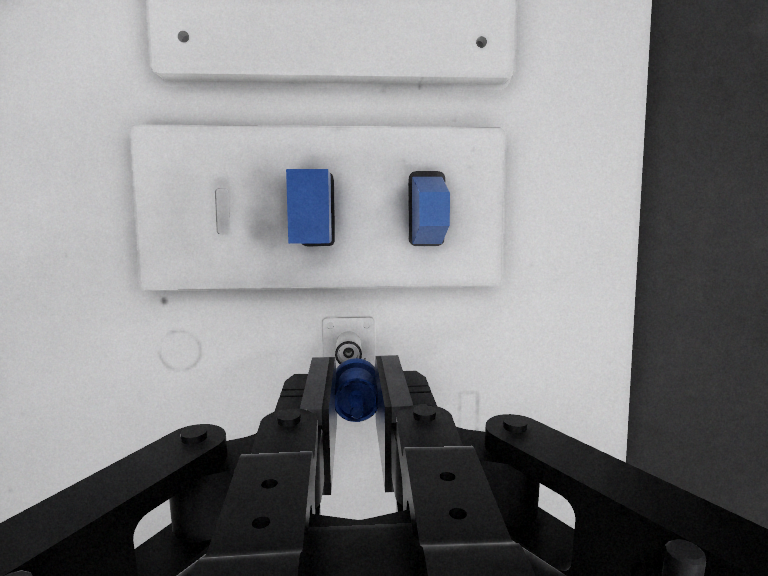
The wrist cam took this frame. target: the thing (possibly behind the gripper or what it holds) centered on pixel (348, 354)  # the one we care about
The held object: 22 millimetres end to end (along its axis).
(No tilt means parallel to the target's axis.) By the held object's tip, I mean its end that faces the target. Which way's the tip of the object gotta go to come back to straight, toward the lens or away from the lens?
Away
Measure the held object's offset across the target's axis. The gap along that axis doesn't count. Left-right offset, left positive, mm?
-2.2 mm
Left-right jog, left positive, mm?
2.2 mm
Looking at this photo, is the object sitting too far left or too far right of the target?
It's sitting too far right.
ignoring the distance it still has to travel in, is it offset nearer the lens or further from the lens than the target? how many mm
further from the lens, 7.1 mm
